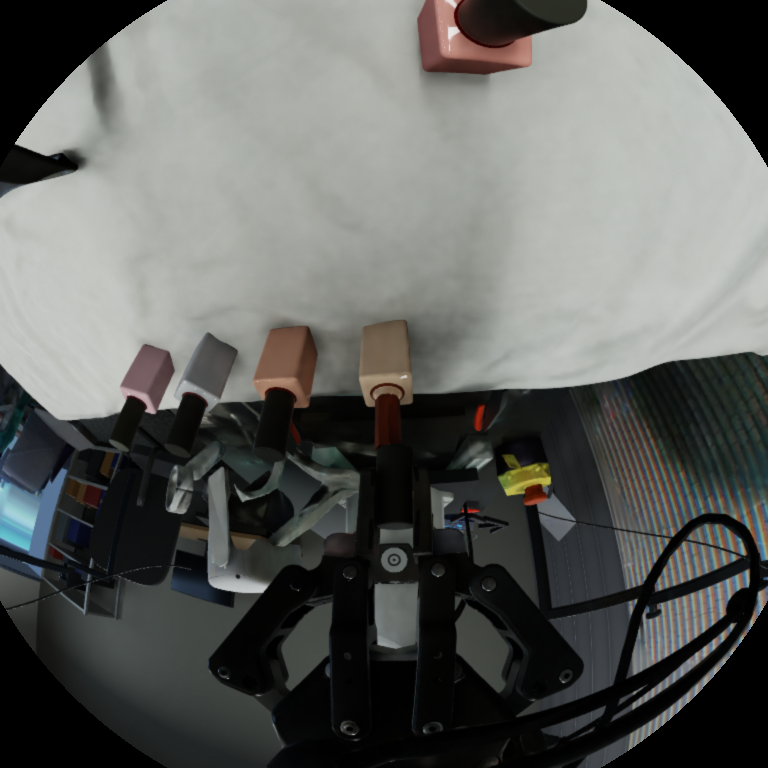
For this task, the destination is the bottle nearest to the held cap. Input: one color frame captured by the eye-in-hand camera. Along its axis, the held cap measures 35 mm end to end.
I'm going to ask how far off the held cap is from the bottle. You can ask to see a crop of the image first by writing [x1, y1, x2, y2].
[320, 390, 480, 550]
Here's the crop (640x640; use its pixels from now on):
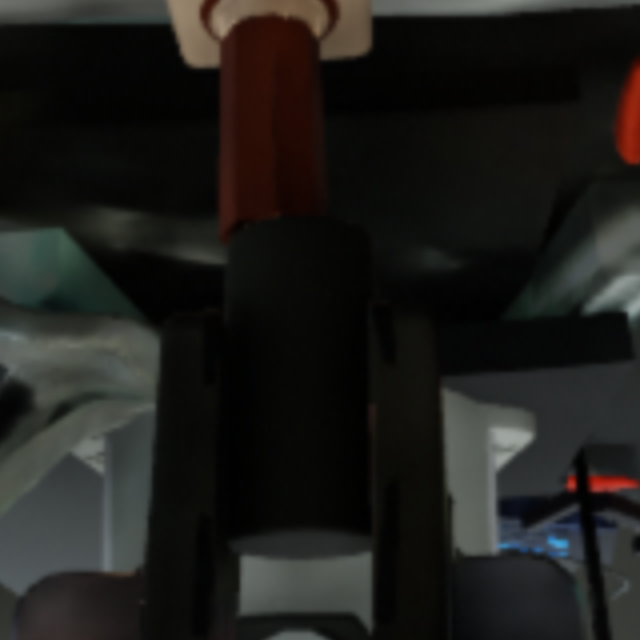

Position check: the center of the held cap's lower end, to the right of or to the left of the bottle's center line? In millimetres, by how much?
Right, 3.1 mm

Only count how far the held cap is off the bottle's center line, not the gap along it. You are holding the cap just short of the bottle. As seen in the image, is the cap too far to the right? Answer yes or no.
Yes

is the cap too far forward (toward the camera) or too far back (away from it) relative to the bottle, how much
too far forward, 3.2 mm

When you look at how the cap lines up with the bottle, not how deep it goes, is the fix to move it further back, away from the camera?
Yes

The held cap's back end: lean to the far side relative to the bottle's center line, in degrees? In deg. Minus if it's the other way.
1

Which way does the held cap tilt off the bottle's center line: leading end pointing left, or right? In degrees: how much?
Right, 1°

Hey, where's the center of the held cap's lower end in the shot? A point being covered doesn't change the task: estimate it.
(301, 245)

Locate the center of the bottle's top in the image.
(273, 238)

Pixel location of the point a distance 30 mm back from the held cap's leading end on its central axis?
(303, 503)

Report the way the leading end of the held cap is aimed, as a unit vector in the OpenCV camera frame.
[0.01, -0.79, 0.61]

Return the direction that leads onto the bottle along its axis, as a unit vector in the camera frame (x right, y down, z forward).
[-0.01, -0.79, 0.62]

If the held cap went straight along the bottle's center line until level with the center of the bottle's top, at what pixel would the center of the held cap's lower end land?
(300, 225)

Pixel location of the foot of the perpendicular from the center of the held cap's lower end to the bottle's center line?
(274, 258)

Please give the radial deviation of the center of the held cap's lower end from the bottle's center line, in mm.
4.5 mm
